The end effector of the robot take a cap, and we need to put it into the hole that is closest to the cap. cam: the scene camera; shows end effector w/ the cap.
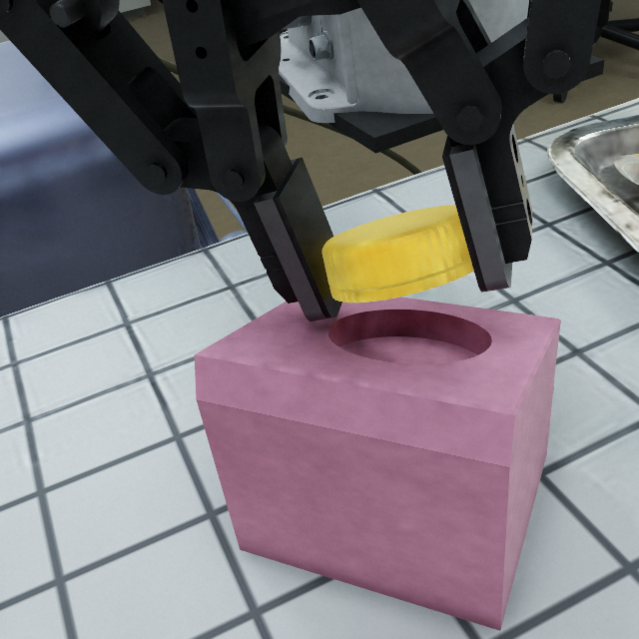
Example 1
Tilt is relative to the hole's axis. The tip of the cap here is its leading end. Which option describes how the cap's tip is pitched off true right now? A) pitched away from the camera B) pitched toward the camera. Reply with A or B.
B
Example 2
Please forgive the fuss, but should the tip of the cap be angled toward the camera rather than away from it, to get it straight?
No
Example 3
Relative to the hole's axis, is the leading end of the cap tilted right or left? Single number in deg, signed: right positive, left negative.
16
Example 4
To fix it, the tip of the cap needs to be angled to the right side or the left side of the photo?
It needs to be angled to the left side.
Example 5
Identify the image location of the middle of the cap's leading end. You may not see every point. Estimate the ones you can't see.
(407, 276)
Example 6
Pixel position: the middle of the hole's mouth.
(409, 333)
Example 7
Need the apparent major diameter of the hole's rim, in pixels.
164
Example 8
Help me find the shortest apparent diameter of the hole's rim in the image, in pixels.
54
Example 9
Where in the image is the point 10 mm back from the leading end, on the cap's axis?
(398, 239)
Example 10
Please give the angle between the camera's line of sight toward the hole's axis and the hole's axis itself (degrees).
71
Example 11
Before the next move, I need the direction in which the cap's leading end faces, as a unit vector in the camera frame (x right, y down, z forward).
[0.26, 0.94, 0.23]
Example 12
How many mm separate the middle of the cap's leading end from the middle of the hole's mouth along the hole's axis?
15.5 mm
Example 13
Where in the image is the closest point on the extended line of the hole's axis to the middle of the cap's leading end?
(412, 276)
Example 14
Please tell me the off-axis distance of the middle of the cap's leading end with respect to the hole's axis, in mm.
1.2
